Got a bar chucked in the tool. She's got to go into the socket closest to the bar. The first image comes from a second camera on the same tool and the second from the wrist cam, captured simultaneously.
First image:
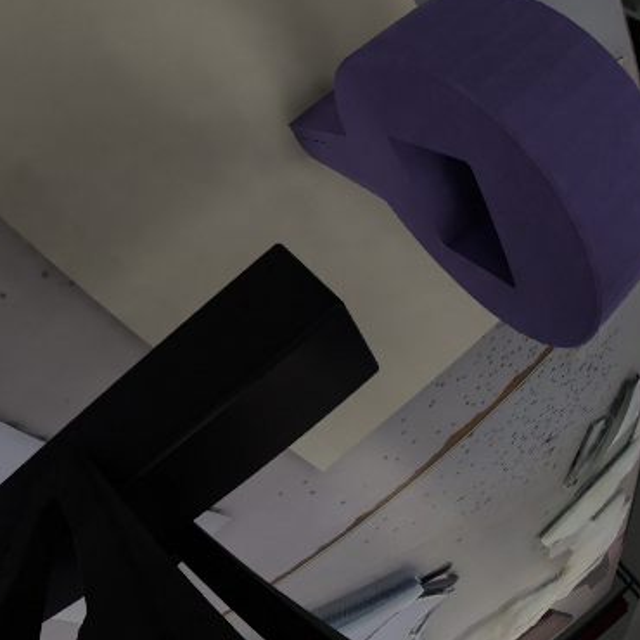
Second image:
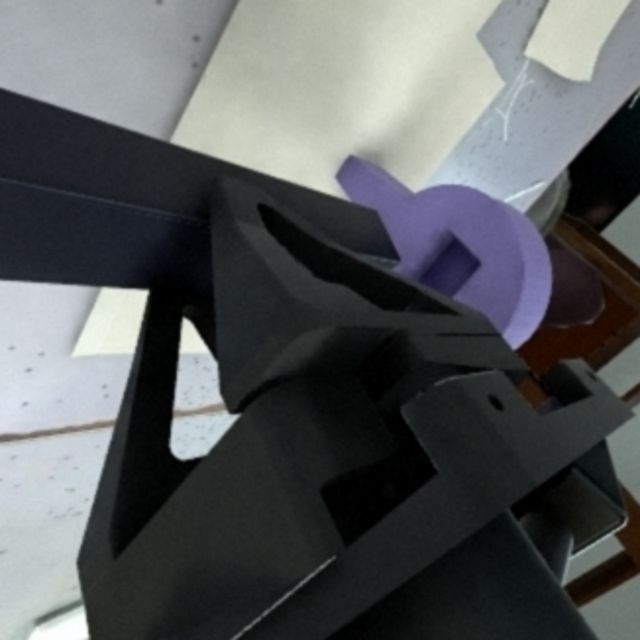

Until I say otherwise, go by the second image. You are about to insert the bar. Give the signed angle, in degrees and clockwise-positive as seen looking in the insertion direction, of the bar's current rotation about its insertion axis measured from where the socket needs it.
+15°

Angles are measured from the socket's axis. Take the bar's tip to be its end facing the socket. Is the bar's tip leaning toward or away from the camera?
It's leaning away from the camera.

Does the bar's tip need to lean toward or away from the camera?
It needs to lean toward the camera.

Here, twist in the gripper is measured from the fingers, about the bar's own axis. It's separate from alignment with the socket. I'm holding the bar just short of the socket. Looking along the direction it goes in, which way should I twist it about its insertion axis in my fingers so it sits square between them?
Counterclockwise

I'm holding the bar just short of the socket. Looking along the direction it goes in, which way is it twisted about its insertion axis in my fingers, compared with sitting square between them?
Clockwise

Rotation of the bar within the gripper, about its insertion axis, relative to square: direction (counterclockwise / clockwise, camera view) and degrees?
clockwise, 13°

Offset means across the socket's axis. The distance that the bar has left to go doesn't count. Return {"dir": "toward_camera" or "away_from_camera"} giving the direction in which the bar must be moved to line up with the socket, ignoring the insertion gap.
{"dir": "toward_camera"}

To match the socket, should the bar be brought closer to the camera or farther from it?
Closer

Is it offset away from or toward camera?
Away
